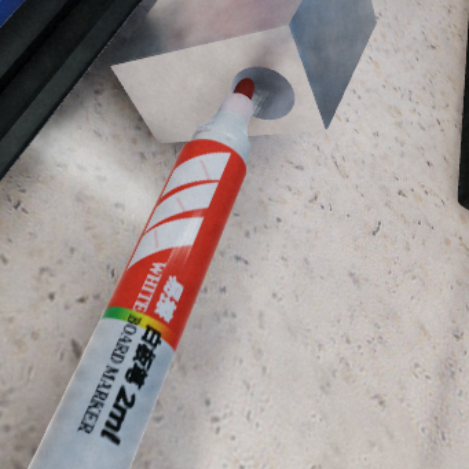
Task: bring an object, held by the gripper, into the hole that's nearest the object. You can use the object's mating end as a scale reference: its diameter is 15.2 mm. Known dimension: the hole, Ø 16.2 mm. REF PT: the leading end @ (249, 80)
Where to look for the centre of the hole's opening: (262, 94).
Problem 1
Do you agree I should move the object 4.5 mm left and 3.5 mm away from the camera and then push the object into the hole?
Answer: No. That move goes the wrong way. Swing the object's rear end 5° left, pivoting on its leading end. Move the object 4.5 mm right and 3.5 mm away from the camera. Then guide it straight in.
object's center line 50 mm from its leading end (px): (174, 251)
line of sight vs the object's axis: 44°
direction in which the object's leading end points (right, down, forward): [0.40, -0.83, 0.39]
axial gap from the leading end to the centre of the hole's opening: 1.5 mm
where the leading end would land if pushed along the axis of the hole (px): (251, 75)
